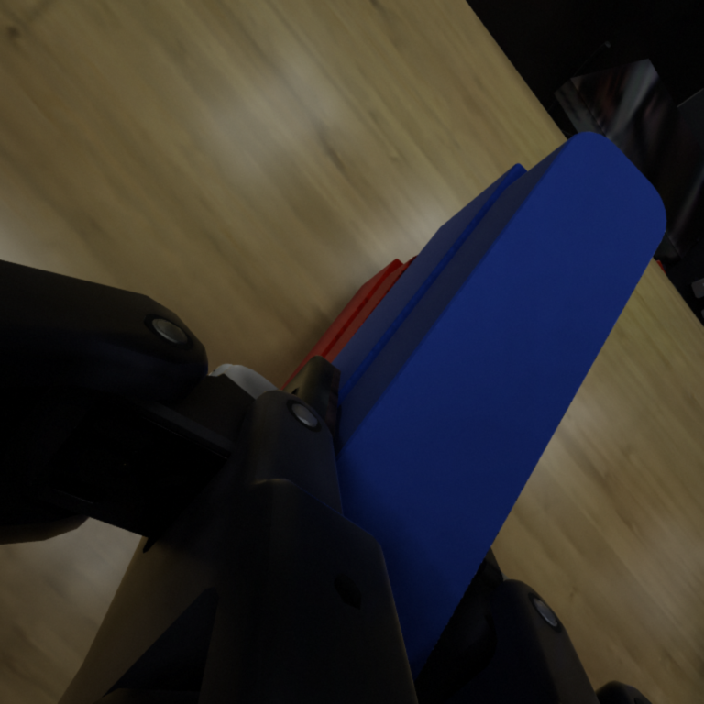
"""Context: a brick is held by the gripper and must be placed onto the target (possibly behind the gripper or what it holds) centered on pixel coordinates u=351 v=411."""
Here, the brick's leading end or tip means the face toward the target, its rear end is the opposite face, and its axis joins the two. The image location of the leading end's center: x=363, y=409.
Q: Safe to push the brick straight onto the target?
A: Yes. It's lined up and straight, so push it straight on.
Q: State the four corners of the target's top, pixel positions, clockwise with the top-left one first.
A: x=422, y=242, x=481, y=297, x=260, y=629, x=172, y=570
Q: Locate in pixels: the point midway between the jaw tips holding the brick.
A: x=359, y=446
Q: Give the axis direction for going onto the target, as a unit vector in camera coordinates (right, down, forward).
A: [-0.33, 0.14, 0.94]
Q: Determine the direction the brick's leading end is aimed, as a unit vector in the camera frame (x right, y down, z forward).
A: [-0.31, 0.15, 0.94]
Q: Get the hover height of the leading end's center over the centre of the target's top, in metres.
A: 0.011 m
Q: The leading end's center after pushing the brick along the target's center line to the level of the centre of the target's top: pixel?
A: x=350, y=410
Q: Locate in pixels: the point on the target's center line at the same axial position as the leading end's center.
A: x=364, y=411
